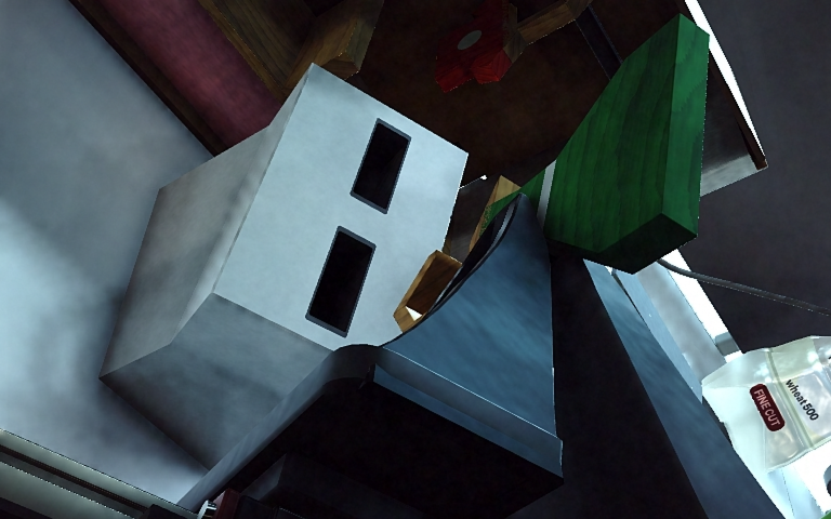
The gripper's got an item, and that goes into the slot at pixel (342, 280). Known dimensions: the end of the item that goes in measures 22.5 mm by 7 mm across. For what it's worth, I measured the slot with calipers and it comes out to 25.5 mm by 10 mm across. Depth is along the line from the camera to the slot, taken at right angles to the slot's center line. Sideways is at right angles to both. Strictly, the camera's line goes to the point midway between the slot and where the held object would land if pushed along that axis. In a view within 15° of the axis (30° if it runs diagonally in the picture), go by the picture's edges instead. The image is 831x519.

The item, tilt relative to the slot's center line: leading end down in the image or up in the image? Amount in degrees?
up, 1°
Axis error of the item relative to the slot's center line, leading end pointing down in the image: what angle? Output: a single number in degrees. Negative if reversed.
-1
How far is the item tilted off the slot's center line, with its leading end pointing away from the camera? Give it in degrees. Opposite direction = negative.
-1
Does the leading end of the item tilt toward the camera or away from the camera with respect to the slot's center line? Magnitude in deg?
toward, 1°
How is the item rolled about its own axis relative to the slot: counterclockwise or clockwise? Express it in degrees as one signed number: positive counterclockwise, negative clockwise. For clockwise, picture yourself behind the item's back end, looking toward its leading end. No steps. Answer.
0
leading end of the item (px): [405, 322]
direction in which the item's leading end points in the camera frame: [-0.51, 0.42, 0.75]
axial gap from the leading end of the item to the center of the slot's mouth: 19.8 mm
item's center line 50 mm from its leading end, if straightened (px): [538, 219]
